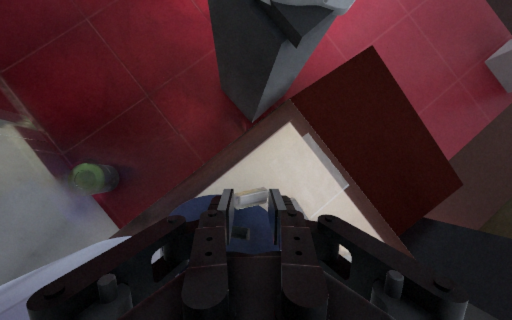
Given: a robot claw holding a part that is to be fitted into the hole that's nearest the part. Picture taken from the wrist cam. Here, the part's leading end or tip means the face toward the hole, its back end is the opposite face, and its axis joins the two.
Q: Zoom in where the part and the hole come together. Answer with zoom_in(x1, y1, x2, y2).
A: zoom_in(150, 140, 300, 290)
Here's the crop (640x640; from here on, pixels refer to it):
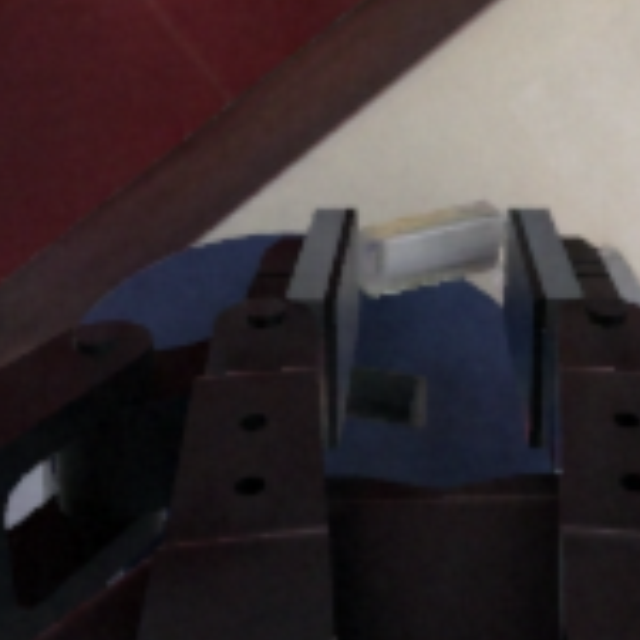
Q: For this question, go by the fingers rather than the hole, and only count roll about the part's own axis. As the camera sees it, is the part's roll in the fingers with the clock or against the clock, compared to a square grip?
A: against the clock
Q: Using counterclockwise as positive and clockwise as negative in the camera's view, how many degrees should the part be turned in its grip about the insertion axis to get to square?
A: -27°
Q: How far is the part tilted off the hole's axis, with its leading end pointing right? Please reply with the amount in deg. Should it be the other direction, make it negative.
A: 10
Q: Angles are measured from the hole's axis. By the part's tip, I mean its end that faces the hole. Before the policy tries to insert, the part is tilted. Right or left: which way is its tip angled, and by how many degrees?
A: Right, 10 degrees
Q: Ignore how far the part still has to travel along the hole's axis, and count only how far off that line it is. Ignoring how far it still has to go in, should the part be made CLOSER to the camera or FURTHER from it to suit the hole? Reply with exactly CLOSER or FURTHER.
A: CLOSER
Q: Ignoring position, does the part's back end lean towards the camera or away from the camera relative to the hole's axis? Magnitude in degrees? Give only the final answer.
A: away, 5 degrees
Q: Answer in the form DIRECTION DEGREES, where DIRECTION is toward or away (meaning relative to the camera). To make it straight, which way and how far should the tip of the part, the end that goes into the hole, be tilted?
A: away 5
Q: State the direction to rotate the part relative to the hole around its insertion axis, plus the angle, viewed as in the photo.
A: clockwise, 28°
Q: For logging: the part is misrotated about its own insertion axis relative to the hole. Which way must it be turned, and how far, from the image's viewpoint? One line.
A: clockwise 28 degrees
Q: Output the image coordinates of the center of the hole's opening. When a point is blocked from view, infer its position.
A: (326, 386)
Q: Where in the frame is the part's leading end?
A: (428, 278)
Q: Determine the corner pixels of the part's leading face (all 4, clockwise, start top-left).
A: (355, 286), (481, 254), (499, 270), (369, 305)
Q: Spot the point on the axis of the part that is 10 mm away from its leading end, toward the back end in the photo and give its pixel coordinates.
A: (430, 227)
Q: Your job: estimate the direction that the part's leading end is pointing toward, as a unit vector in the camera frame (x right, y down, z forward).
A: [-0.04, 0.93, 0.35]
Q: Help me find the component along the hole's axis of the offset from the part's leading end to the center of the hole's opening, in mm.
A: 17.3 mm
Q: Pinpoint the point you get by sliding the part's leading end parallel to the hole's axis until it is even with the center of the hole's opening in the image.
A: (410, 353)
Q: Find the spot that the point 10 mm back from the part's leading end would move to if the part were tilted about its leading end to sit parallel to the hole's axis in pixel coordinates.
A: (440, 231)
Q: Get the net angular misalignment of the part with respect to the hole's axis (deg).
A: 11 degrees
